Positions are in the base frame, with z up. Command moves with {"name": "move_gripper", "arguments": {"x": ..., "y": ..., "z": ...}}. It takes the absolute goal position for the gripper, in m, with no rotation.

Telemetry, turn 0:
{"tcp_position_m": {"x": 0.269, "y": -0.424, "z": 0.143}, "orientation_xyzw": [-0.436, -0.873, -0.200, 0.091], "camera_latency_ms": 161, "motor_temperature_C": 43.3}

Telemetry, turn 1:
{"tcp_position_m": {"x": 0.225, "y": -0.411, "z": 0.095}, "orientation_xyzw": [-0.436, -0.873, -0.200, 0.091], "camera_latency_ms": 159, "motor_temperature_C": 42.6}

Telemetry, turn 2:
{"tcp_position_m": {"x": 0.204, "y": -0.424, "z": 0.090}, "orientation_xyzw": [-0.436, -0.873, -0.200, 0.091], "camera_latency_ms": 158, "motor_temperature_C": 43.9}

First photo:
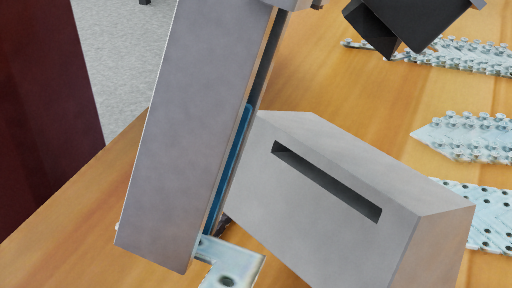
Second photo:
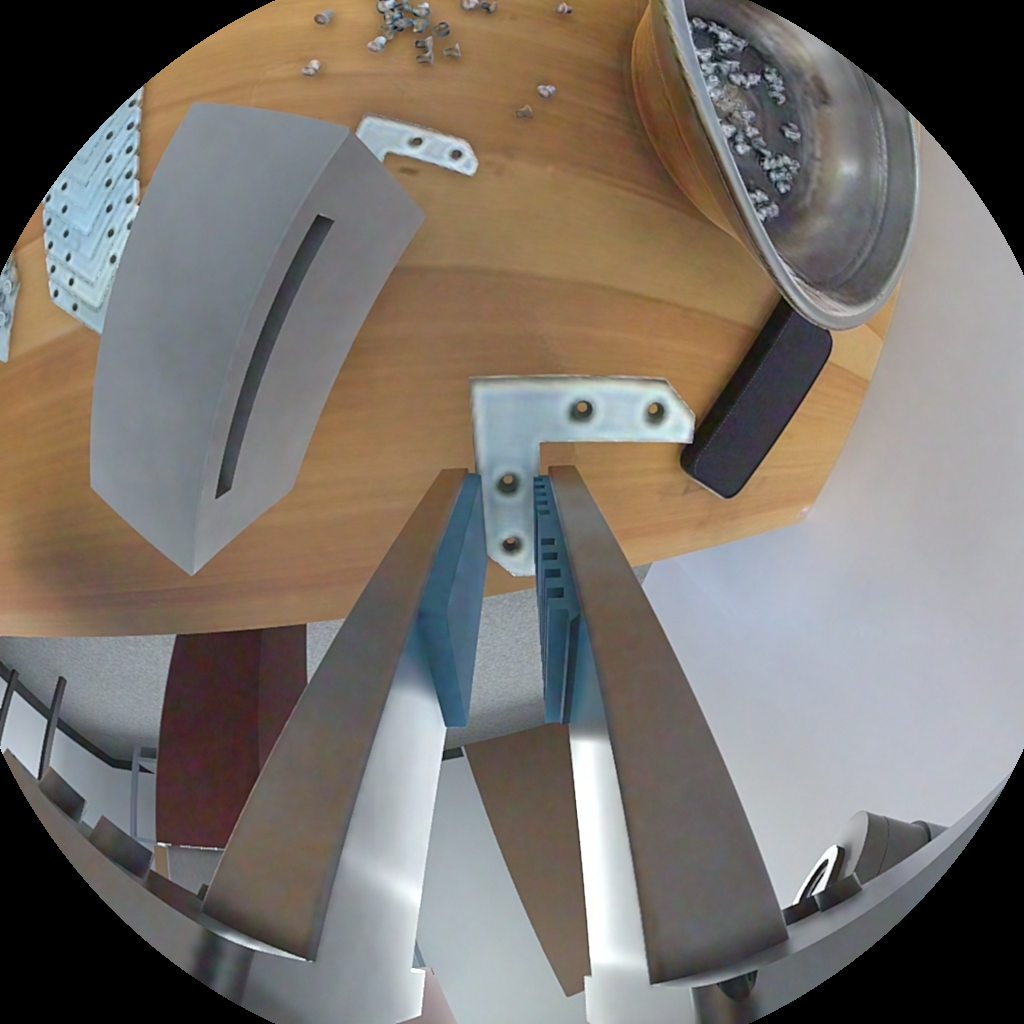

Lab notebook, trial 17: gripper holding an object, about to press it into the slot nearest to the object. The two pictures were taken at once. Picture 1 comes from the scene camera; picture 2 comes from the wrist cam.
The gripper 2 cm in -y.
{"name": "move_gripper", "arguments": {"x": 0.204, "y": -0.444, "z": 0.090}}
